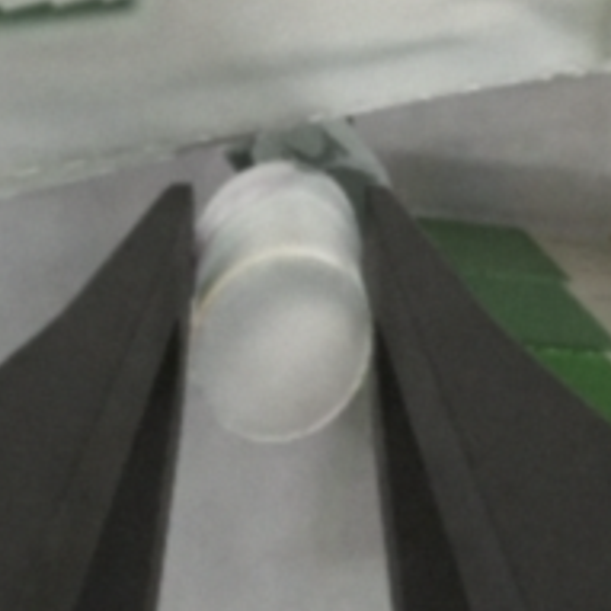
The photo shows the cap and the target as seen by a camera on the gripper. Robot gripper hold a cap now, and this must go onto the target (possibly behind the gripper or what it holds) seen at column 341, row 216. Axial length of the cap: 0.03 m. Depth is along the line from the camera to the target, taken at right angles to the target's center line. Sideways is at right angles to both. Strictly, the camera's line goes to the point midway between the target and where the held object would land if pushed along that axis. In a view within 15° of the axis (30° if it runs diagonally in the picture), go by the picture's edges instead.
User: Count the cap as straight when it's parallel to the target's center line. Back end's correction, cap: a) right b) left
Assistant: a

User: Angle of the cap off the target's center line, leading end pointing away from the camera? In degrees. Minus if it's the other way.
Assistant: +13.0

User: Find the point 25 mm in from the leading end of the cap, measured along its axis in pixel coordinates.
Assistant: (280, 326)

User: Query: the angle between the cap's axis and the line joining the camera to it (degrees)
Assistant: 18.5°

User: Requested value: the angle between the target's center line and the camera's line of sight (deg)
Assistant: 30.9°

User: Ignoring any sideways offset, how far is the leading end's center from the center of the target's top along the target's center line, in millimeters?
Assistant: 3.9 mm

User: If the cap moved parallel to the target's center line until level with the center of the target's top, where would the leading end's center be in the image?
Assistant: (268, 226)

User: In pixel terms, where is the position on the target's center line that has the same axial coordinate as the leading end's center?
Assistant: (349, 230)
